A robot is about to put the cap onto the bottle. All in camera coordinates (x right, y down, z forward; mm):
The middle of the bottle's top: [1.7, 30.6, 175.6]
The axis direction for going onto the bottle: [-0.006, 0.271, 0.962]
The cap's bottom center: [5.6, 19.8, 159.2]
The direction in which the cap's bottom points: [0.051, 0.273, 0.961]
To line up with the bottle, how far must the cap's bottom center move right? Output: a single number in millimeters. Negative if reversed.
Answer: -4
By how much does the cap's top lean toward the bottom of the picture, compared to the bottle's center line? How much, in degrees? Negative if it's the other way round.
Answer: 0
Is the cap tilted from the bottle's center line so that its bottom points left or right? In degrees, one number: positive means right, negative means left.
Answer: 3
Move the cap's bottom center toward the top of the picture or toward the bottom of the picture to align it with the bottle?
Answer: Down
